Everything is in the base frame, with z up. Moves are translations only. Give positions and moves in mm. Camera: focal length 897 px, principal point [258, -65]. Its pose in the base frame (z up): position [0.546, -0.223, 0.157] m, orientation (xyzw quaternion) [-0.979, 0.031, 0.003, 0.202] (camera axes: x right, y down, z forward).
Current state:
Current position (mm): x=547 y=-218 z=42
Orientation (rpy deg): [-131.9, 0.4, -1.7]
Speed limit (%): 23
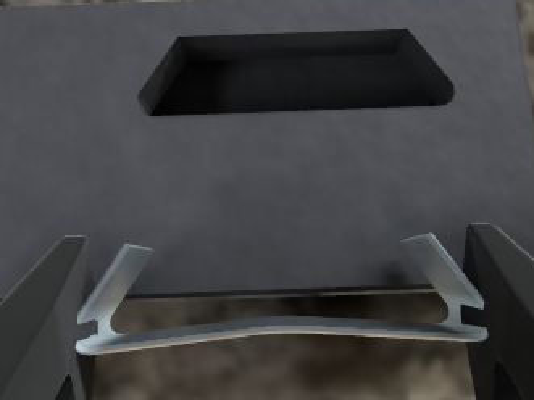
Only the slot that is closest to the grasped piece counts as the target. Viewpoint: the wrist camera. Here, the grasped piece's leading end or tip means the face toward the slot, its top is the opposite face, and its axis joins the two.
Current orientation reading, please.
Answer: [-131.9, 0.4, -1.7]
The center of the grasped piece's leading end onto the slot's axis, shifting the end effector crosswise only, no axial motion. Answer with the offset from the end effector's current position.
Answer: x=4 y=30 z=0
